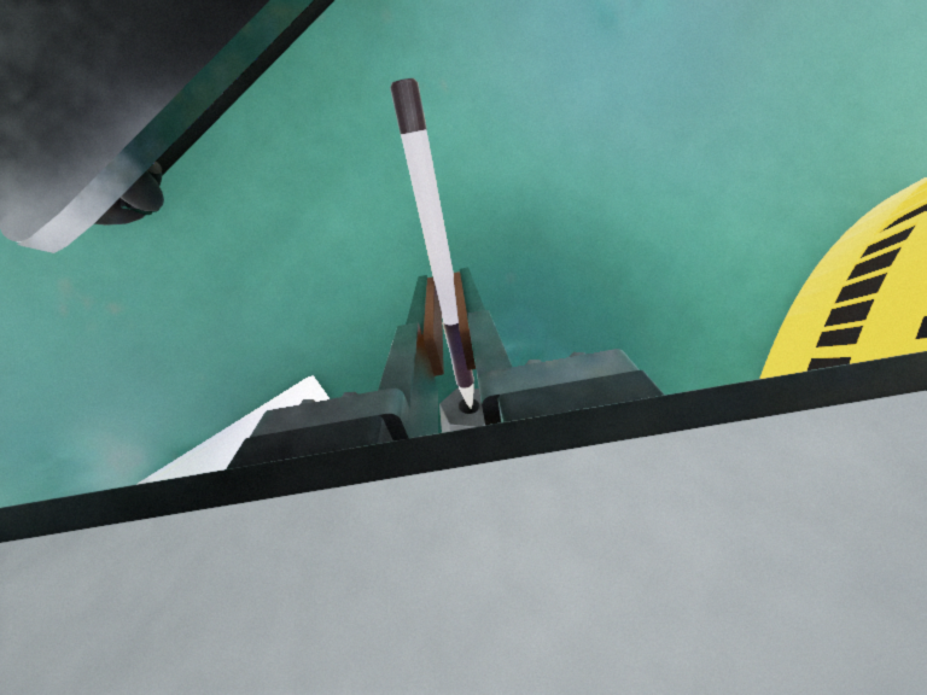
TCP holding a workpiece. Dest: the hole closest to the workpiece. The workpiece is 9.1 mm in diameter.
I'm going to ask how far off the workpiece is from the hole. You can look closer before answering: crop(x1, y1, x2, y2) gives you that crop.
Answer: crop(420, 340, 550, 470)
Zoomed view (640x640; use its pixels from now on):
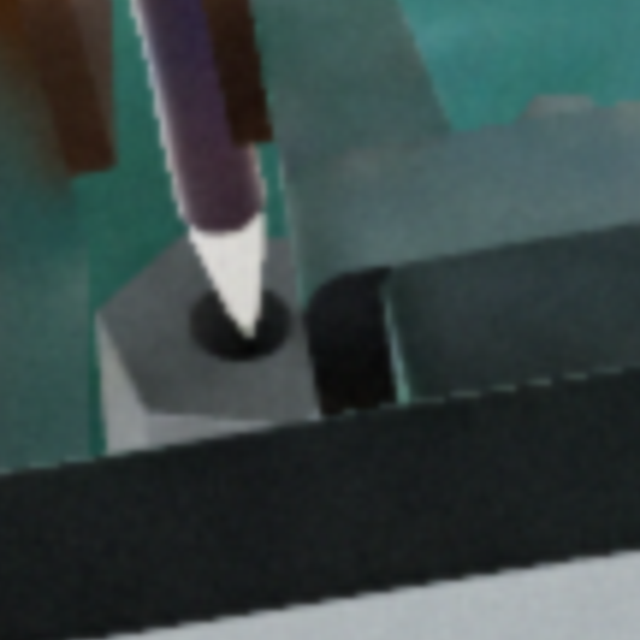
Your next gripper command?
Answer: Tilt the workpiece's tail end 8° to the right and 2° away from the viewer, pivoting on its leading end. Move the workpiece 1.1 mm to the left and 3.6 mm away from the viewer. Then push it straight in.
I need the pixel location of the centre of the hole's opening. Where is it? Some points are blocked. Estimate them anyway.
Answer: (240, 321)
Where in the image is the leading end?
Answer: (250, 337)
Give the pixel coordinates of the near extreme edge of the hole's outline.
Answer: (240, 361)
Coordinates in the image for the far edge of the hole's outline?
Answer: (240, 284)
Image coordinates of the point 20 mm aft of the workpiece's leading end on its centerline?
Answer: (223, 208)
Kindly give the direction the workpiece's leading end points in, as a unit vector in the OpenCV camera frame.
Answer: [0.15, 0.79, 0.59]
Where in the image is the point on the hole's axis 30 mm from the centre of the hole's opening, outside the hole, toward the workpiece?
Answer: (238, 113)
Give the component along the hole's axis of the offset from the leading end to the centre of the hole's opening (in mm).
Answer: 1.1
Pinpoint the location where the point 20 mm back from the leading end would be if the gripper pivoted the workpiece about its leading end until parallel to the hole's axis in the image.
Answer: (249, 202)
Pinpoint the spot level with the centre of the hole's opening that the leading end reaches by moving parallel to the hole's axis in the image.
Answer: (250, 344)
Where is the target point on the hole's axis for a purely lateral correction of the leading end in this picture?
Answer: (240, 314)
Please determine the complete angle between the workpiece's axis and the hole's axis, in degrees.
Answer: 8
